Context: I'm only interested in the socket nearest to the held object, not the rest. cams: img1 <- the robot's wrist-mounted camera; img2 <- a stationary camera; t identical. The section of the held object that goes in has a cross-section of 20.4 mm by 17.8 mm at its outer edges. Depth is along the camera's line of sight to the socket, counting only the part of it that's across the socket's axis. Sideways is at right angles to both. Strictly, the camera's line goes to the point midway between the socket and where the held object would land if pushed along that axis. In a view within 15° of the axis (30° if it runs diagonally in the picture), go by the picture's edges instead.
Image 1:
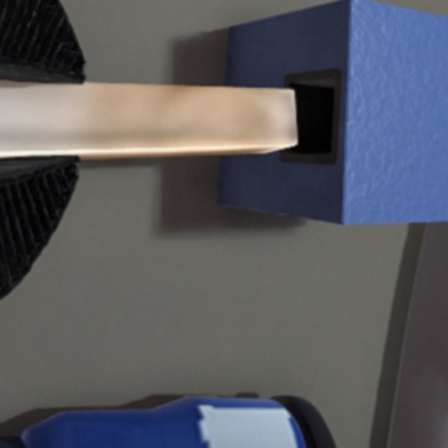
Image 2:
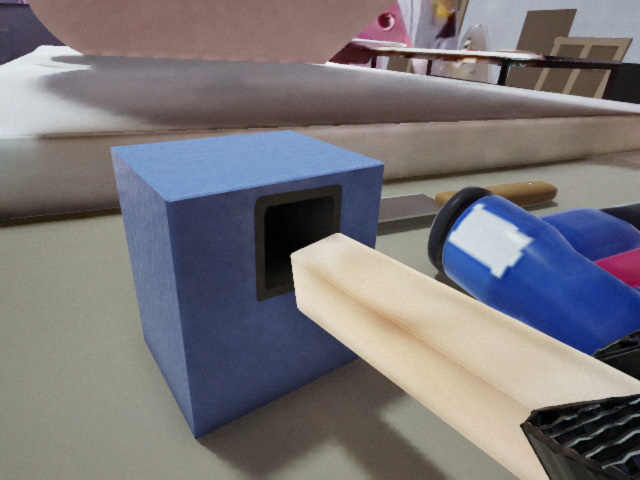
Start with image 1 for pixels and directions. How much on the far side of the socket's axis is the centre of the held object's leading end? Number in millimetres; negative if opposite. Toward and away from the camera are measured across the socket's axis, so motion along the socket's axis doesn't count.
6.4
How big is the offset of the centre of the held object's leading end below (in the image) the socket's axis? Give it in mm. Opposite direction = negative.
2.2
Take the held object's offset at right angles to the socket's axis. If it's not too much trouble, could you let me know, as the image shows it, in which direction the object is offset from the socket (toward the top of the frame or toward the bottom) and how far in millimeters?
Toward the bottom of the frame, 2.2 mm
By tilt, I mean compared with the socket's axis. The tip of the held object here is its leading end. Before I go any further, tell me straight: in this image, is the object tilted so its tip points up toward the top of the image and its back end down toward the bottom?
Yes
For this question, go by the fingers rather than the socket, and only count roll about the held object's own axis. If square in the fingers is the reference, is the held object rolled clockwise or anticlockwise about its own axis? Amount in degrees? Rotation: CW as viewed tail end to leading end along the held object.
9.8 deg anticlockwise
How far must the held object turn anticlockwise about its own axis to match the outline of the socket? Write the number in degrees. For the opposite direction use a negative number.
-8.7
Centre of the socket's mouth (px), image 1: [309, 116]
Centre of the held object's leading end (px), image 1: [281, 121]
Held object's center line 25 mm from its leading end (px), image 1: [210, 121]
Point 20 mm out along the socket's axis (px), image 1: [255, 112]
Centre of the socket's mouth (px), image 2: [300, 242]
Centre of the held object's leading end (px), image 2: [317, 269]
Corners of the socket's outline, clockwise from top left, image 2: [263, 207], [334, 193], [329, 270], [265, 291]
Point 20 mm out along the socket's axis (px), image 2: [343, 271]
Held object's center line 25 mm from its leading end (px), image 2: [380, 311]
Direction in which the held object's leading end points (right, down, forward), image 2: [-0.63, -0.37, 0.68]
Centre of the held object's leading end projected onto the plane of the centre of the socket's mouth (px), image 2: [304, 260]
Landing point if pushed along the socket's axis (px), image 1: [297, 122]
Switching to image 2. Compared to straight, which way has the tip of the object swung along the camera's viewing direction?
Toward the camera
